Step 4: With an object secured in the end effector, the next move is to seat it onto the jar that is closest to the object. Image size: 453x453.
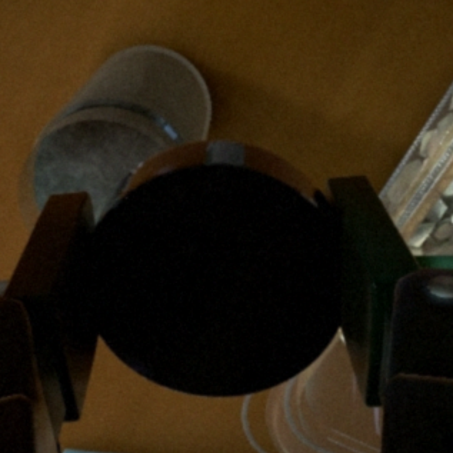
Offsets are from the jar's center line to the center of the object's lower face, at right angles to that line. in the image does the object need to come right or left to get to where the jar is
left
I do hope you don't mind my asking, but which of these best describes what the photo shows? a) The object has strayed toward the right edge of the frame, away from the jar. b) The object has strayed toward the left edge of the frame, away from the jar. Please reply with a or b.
a
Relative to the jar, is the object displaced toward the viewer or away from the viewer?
Toward the viewer
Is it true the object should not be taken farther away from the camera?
No
